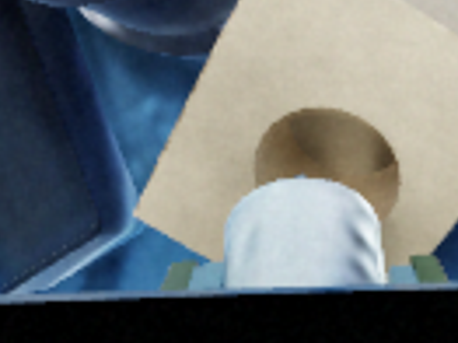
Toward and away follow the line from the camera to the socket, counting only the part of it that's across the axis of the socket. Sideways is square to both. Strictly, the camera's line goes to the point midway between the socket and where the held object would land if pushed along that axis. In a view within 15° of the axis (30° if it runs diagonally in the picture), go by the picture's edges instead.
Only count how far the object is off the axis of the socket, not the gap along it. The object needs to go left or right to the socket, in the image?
Right
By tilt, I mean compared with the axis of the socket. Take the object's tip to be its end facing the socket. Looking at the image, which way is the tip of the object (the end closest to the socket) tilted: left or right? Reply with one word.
left
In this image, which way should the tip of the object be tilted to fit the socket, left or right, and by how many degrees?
Right, 17 degrees
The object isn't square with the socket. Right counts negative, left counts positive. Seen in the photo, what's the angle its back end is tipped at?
-17°
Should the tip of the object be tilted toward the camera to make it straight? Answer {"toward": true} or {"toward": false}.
{"toward": false}
